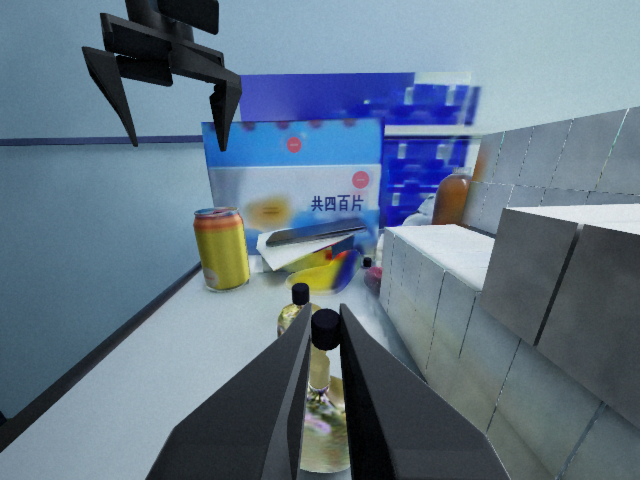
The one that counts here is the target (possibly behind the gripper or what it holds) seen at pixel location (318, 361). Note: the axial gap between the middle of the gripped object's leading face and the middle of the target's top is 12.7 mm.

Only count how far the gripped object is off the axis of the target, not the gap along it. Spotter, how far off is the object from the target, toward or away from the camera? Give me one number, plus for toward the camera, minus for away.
-2 mm

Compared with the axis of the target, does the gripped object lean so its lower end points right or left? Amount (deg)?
Left, 1°

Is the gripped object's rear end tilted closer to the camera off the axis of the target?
Yes

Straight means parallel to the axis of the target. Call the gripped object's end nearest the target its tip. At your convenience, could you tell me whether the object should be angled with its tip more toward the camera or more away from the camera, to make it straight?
Toward

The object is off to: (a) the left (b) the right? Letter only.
b

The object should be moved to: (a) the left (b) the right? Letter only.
a
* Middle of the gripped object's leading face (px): (325, 338)
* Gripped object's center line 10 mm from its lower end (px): (326, 323)
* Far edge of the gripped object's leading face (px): (325, 327)
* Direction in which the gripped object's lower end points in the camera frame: [0.01, 0.91, 0.40]
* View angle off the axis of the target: 42°
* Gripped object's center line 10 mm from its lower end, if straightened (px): (325, 322)
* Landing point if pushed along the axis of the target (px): (326, 357)
